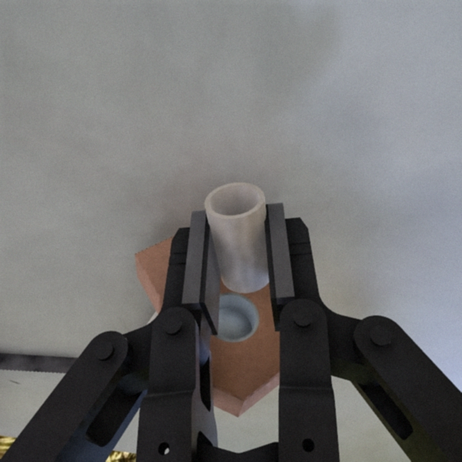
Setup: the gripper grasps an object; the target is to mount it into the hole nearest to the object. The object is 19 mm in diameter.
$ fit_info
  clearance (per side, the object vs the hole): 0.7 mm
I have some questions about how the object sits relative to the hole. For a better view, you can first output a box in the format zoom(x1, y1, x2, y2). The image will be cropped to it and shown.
zoom(160, 130, 400, 370)
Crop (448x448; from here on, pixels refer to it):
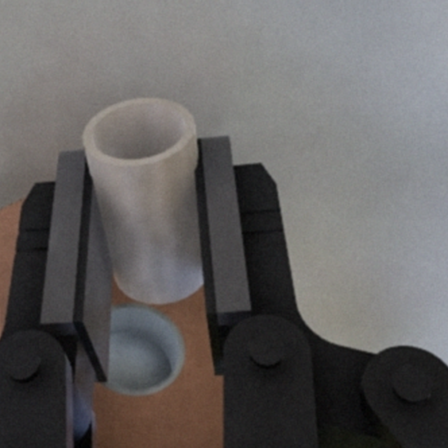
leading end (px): (161, 267)
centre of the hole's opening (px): (133, 347)
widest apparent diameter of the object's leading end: 97 px
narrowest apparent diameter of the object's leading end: 70 px
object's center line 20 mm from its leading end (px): (148, 191)
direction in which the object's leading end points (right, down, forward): [0.14, 0.75, 0.64]
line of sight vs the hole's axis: 30 degrees
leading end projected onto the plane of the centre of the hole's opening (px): (145, 334)
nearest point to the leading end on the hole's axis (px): (148, 280)
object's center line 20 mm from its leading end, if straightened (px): (177, 201)
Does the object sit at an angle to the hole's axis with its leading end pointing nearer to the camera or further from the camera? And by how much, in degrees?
4 degrees nearer
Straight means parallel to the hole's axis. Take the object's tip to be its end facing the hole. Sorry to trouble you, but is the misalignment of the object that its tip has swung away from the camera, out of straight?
No
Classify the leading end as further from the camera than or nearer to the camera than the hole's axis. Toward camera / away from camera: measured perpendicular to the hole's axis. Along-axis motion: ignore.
further
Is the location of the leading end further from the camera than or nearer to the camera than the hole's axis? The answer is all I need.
further
